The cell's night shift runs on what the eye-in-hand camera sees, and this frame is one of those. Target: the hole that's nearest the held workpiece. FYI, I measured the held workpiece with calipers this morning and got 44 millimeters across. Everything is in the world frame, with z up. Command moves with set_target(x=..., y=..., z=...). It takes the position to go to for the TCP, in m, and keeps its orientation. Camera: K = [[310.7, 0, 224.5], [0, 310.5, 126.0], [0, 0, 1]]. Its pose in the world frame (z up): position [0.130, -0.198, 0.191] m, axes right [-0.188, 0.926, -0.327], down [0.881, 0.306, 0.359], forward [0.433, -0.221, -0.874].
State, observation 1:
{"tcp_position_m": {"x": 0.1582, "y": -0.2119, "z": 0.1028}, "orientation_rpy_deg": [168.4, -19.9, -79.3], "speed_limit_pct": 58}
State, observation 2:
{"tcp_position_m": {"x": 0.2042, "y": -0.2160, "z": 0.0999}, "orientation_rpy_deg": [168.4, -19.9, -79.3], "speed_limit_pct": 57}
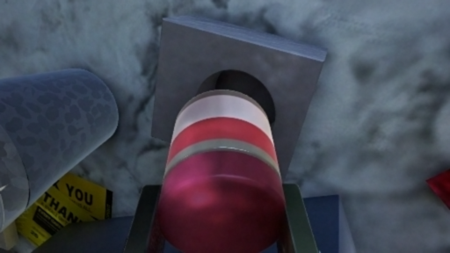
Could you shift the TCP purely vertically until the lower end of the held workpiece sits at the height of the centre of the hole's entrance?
set_target(x=0.2042, y=-0.2160, z=0.0763)
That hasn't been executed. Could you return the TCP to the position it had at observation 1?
set_target(x=0.1582, y=-0.2119, z=0.1028)
